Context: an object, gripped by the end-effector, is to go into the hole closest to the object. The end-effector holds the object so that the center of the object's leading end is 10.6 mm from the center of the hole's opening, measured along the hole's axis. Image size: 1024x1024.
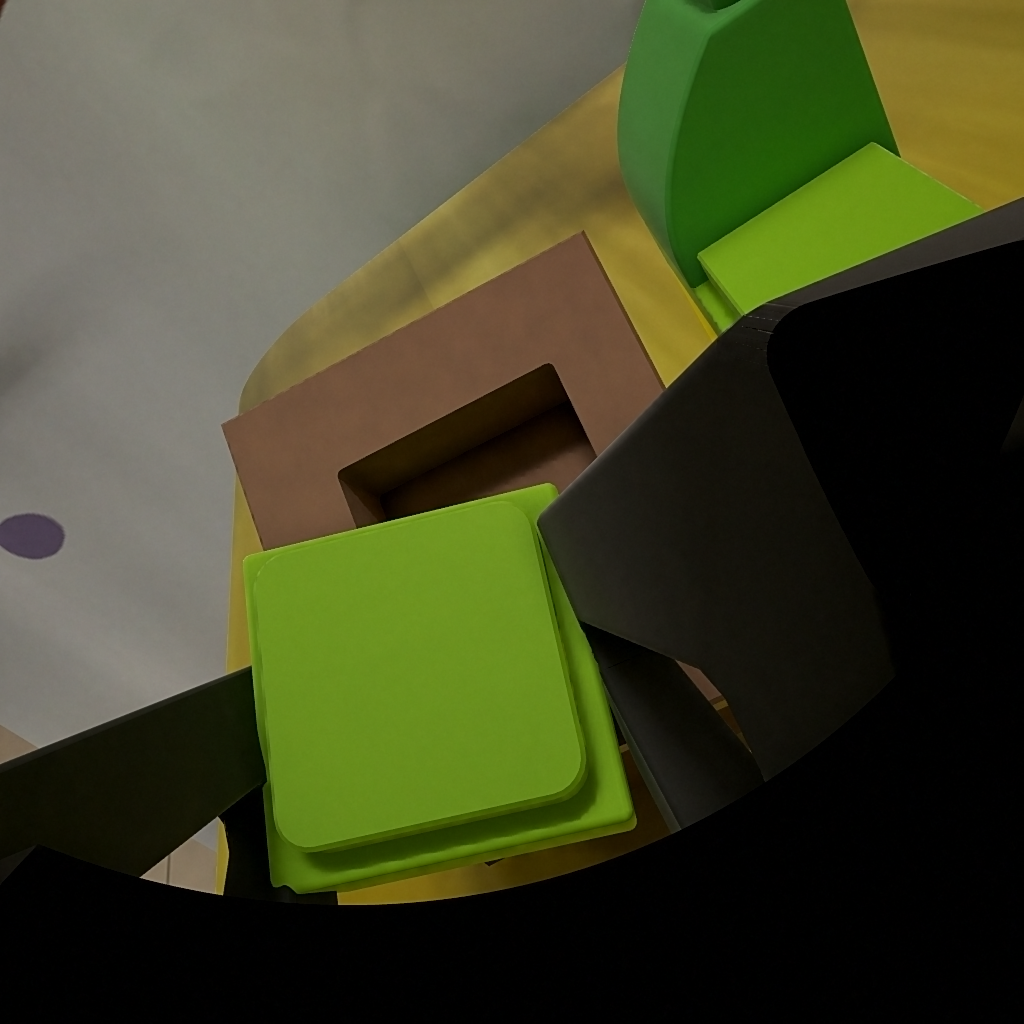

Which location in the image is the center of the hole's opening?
(487,525)

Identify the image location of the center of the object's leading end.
(461,709)

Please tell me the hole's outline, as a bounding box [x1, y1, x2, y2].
[335, 360, 659, 697]

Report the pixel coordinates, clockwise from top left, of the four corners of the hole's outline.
(335,472), (551,360), (659,585), (420,697)

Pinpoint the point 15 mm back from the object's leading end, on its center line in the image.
(431,684)

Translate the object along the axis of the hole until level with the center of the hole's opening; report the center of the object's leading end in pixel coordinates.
(488,710)

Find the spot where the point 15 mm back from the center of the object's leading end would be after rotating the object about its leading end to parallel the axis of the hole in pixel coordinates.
(412,708)

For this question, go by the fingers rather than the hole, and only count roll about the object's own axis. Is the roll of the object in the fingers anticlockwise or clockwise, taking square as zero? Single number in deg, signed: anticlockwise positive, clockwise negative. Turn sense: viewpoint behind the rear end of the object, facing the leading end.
-9.5

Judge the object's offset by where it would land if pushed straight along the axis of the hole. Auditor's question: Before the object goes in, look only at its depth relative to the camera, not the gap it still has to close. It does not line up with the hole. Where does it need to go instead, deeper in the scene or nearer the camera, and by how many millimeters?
Deeper in the scene, 8.6 mm

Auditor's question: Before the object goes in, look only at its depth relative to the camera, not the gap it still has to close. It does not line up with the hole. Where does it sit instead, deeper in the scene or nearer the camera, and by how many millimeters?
Nearer the camera, 8.6 mm

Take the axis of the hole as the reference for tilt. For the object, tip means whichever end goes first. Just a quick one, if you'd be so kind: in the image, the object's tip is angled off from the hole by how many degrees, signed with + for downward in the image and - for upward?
+10.2°

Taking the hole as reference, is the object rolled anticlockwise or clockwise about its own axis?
clockwise

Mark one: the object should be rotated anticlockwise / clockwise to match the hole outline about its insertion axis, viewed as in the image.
anticlockwise

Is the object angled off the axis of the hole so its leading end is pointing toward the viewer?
no

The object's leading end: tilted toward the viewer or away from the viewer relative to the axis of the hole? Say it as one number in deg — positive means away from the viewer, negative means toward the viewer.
3.3
